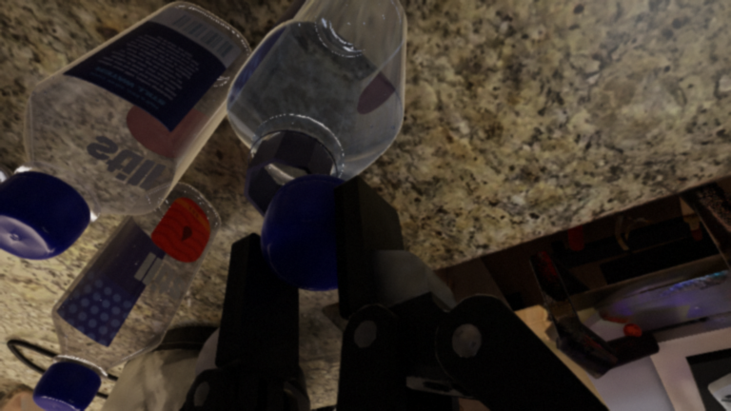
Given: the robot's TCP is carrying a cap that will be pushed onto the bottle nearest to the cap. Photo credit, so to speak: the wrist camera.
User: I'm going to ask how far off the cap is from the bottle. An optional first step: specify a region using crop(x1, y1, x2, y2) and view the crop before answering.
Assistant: crop(200, 50, 500, 350)
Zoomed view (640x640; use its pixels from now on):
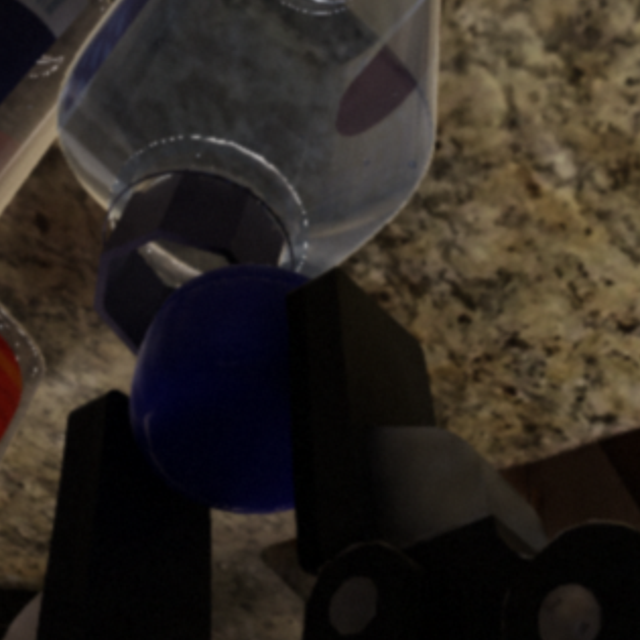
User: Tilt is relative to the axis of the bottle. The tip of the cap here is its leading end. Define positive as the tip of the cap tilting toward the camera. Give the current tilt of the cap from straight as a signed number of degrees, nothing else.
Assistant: -3
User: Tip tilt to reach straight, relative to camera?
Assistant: 3° toward the camera.
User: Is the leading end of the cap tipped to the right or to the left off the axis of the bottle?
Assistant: Left
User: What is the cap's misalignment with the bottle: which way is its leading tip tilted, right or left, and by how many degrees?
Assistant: Left, 2 degrees
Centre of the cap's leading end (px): (261, 349)
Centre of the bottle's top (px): (179, 305)
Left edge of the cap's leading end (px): (155, 318)
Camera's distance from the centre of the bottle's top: 13.5 cm
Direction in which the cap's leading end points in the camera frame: [0.04, -0.60, 0.80]
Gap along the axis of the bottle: 5 mm
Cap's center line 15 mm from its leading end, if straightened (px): (242, 423)
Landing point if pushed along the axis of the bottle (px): (266, 328)
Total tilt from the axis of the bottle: 4 deg
